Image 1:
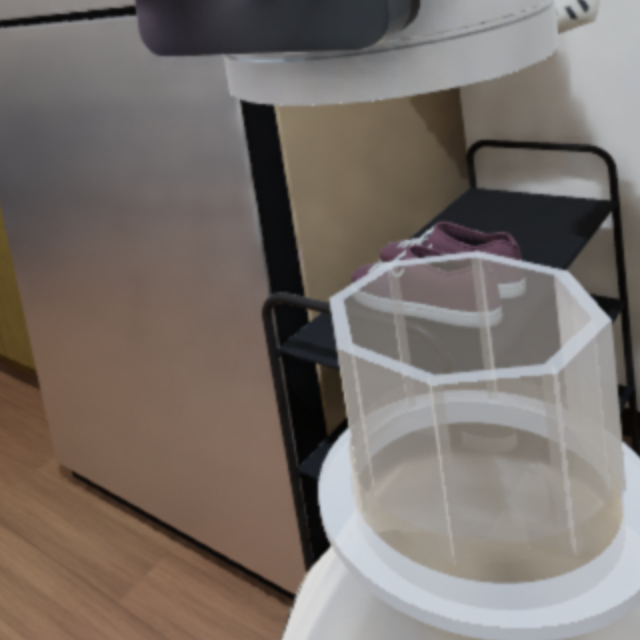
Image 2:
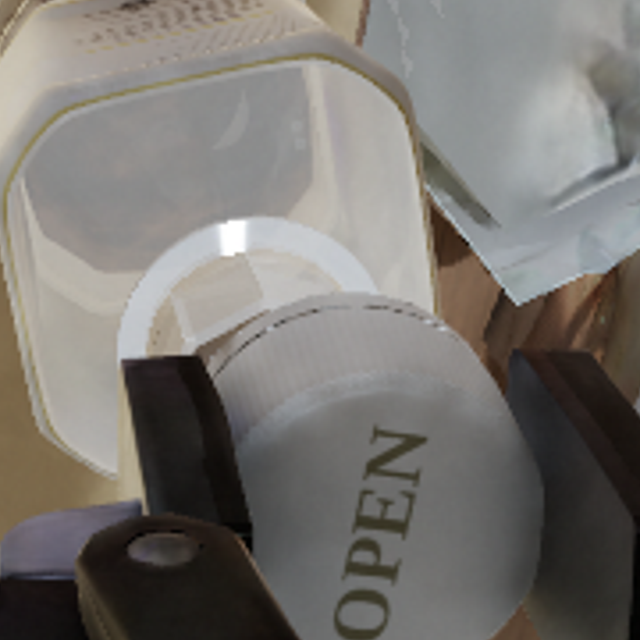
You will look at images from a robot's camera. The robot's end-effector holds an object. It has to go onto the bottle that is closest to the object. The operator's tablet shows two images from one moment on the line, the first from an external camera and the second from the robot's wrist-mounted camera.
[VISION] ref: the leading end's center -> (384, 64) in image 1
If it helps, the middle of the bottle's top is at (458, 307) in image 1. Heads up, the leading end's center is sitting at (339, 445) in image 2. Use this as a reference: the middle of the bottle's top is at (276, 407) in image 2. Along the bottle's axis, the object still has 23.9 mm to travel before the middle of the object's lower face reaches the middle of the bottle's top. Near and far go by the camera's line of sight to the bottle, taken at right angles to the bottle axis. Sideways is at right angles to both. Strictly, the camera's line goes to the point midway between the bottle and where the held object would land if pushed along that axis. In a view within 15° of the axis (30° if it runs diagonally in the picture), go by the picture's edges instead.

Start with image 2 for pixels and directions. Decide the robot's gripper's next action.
Shift the object 4 mm to the left and 4 mm away from the viewer. Then slide it straight on.
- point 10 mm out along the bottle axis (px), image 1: (445, 210)
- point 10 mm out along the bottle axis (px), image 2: (290, 441)
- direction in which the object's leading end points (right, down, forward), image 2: [0.01, -0.30, 0.95]
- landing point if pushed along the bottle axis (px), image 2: (300, 364)
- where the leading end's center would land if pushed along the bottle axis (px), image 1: (415, 289)
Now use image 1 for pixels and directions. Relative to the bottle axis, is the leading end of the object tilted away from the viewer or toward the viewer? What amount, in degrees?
0 deg
